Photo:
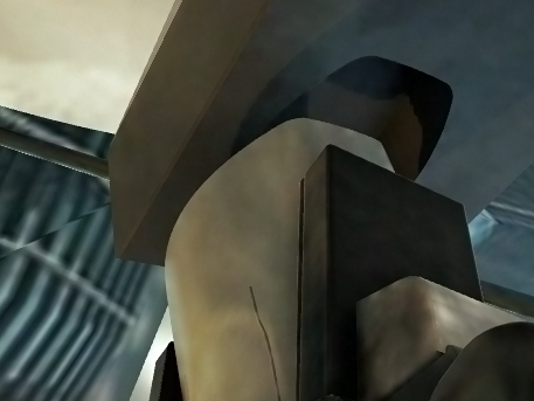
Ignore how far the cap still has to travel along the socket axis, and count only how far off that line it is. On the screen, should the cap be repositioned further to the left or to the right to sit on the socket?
It should be repositioned further to the right.
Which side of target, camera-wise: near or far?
Near.
